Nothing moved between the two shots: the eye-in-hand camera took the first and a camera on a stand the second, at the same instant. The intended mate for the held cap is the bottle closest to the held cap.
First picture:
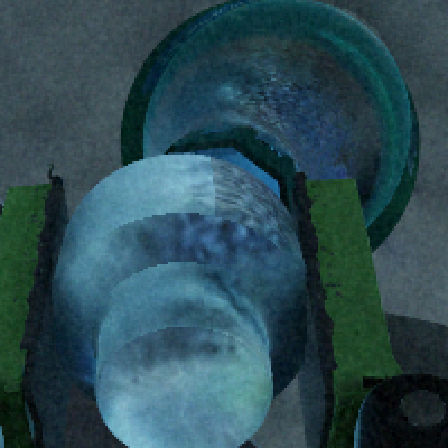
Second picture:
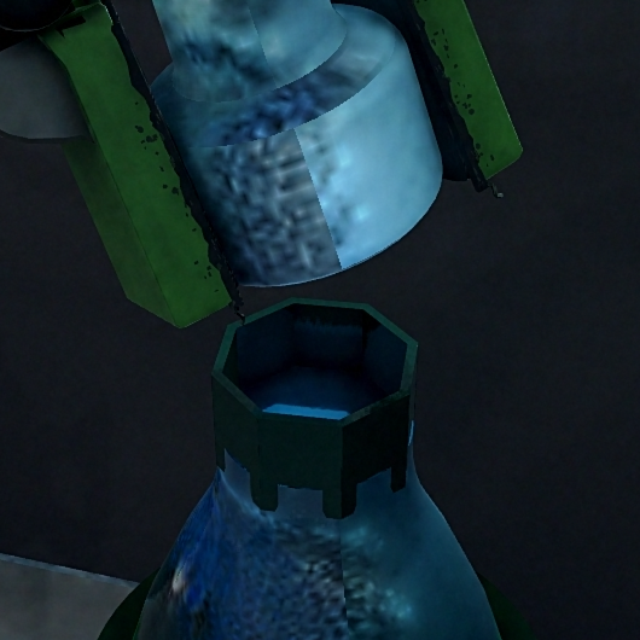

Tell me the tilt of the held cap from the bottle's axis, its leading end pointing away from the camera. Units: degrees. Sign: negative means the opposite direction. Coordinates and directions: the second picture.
-1
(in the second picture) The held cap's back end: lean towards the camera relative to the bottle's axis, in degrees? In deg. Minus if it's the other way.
-1
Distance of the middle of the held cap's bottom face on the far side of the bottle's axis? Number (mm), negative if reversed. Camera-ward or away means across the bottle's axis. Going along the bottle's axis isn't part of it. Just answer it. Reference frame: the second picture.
0
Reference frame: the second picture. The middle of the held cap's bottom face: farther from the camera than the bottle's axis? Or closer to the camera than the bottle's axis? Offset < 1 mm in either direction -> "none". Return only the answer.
none
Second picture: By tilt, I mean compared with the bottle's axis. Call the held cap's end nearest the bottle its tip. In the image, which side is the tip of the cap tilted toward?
Right
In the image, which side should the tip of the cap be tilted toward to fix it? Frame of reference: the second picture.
Left
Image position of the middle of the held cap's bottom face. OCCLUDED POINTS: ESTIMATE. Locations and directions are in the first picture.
[181, 261]
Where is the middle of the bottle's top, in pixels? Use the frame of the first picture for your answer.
[213, 217]
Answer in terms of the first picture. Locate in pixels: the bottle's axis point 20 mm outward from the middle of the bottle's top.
[187, 249]
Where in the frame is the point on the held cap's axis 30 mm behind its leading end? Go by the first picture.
[183, 373]
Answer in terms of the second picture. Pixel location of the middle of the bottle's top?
[315, 358]
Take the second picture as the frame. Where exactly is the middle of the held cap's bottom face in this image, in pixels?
[311, 208]
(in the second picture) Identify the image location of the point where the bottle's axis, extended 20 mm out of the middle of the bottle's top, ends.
[315, 238]
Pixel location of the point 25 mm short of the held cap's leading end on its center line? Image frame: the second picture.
[252, 36]
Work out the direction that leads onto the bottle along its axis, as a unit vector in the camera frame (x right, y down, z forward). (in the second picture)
[0.05, 0.78, 0.62]
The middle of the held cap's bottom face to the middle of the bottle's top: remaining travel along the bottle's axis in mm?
25 mm
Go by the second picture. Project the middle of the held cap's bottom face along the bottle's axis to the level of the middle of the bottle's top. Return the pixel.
[312, 356]
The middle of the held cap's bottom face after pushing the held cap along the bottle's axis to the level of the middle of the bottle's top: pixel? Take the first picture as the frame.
[214, 219]
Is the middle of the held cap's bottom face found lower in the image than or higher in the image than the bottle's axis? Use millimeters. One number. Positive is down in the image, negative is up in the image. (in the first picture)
0
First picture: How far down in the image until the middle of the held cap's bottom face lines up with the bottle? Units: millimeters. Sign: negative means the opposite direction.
0
